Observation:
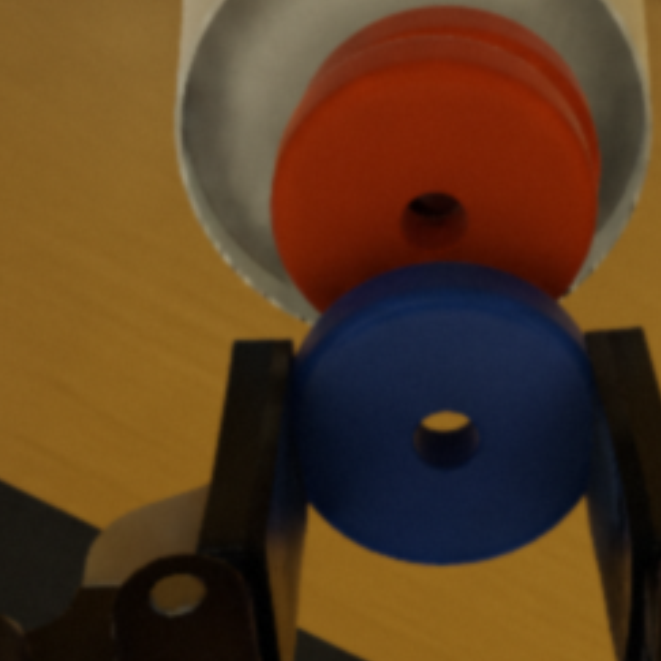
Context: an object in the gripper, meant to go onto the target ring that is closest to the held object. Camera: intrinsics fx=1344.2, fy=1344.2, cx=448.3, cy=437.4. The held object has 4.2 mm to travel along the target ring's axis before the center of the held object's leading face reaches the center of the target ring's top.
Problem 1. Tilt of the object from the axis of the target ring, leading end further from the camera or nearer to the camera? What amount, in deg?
further, 6°
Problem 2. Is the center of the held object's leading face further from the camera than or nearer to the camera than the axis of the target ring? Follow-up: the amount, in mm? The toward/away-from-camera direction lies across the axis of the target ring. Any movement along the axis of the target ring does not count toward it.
further, 21.5 mm
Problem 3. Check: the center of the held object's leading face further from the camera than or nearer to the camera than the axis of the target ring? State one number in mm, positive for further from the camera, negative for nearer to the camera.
21.5
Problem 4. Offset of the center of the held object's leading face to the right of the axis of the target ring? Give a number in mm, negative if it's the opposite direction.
0.2
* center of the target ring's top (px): (434, 224)
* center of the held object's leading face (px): (444, 398)
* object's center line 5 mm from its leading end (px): (445, 419)
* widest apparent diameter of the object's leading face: 309 px
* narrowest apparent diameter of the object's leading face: 266 px
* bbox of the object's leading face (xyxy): [289, 256, 597, 523]
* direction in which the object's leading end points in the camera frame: [-0.03, -0.53, 0.85]
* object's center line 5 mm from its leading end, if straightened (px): (445, 423)
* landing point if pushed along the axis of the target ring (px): (443, 378)
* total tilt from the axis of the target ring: 6°
